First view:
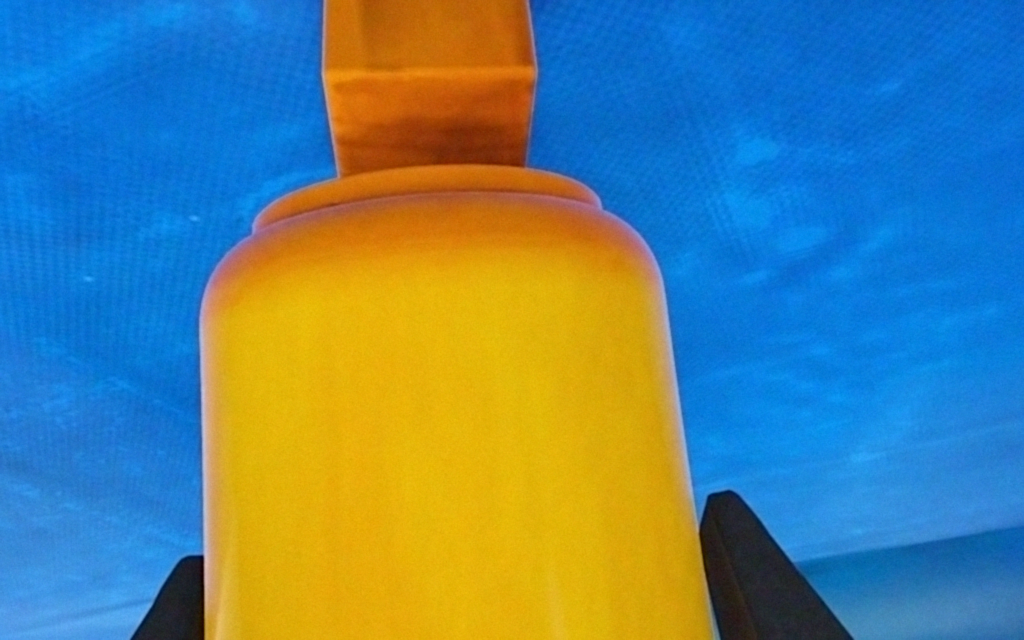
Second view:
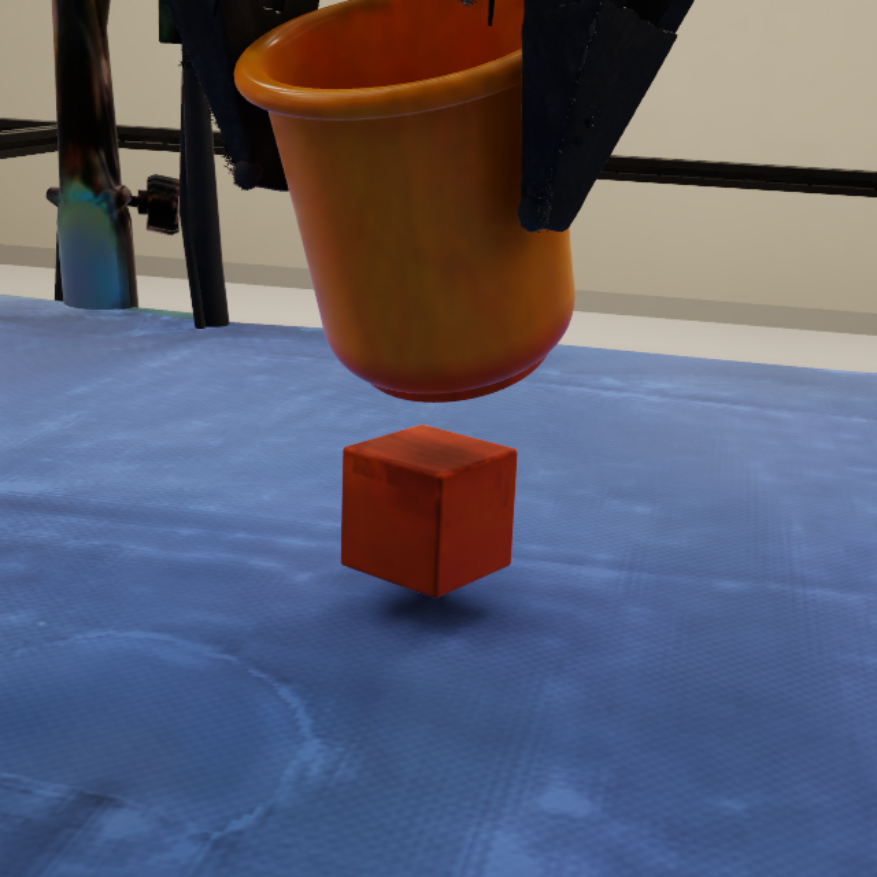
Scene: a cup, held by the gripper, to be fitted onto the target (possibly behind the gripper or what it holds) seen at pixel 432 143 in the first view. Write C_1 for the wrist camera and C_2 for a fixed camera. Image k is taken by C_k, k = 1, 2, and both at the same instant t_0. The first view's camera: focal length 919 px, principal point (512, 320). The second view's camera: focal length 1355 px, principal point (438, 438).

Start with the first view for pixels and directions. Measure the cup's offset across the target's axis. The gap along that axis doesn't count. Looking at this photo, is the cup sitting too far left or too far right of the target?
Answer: It's sitting too far left.
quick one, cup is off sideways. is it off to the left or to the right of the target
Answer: to the left
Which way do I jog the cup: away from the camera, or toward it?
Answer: away
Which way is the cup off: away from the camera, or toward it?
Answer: toward
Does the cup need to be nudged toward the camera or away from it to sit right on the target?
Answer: Away from it
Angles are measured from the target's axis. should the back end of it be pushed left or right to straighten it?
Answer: left
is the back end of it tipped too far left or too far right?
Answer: right
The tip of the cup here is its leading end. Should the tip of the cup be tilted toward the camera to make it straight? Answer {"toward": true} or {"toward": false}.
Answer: {"toward": false}
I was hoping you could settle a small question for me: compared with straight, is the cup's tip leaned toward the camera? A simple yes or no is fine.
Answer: Yes
